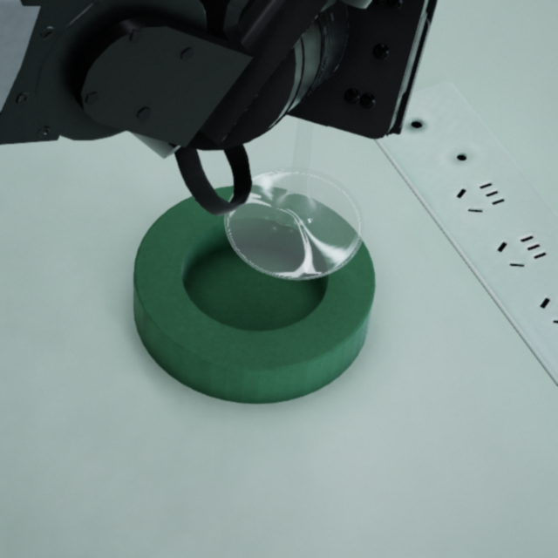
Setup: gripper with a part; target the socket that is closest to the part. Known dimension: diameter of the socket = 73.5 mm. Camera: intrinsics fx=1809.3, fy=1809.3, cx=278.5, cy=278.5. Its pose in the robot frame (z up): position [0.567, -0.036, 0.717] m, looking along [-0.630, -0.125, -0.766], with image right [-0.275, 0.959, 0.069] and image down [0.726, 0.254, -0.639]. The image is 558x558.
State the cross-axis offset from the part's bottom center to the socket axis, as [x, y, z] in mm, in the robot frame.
[5.4, -16.0, 0.0]
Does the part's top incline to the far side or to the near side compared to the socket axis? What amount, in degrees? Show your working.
Bottom at x=294, y=224
50 mm back along its center line: x=302, y=158
If it were straight, that would be at x=302, y=153
The difference has a component of 4.9 px to the near side
At about 1.56 px/mm, that's 4.9 / 1.56 = 3.1 mm
Its top leans asin(3.1 / 50) = 4° that way, so its bottom points to the far side
So: near side, 4°
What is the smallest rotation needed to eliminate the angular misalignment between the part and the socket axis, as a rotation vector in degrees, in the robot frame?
[1, -3, 0]
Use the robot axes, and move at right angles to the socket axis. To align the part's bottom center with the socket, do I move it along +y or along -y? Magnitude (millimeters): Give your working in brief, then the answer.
Move right ≈ -16.7 mm, along [-0.20, 0.98, 0.00]
Move to the far side ≈ -2.0 mm, along [-0.98, -0.20, 0.00]
y: -16.7 × 0.98 + -2.0 × -0.2 = -16.0 mm
So: -y, 16.0 mm
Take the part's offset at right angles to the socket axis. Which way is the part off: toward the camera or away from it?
Away from the camera, 2.0 mm.
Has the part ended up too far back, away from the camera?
Yes
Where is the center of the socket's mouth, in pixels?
x=255, y=273
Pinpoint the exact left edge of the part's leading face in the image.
x=224, y=217
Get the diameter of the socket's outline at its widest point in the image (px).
147 px
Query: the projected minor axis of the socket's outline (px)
112 px
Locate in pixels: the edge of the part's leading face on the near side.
x=288, y=280
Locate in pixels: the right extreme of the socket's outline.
x=328, y=280
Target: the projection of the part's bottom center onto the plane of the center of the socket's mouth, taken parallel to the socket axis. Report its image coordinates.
x=288, y=273
